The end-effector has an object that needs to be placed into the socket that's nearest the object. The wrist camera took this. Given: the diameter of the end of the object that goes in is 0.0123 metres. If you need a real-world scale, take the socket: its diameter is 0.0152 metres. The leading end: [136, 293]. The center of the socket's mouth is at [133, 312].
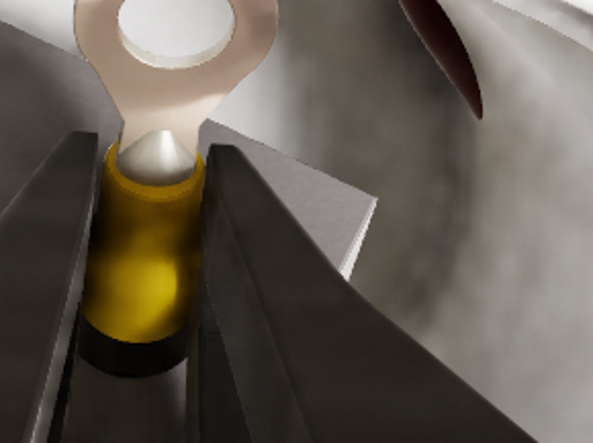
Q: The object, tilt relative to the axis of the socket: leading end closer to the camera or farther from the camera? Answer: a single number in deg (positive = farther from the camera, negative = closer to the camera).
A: -6.4
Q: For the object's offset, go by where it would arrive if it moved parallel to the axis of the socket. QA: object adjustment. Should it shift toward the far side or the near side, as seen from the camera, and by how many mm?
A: Far side, 3 mm
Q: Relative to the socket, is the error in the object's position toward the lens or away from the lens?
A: Toward the lens
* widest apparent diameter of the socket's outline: 141 px
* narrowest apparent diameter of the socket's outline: 126 px
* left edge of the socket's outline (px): [63, 302]
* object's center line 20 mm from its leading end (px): [156, 154]
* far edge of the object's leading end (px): [143, 246]
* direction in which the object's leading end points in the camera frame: [-0.14, 0.80, 0.58]
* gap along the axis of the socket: 0.008 m
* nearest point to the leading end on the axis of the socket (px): [139, 271]
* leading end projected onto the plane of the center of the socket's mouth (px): [130, 333]
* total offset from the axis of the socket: 0.003 m
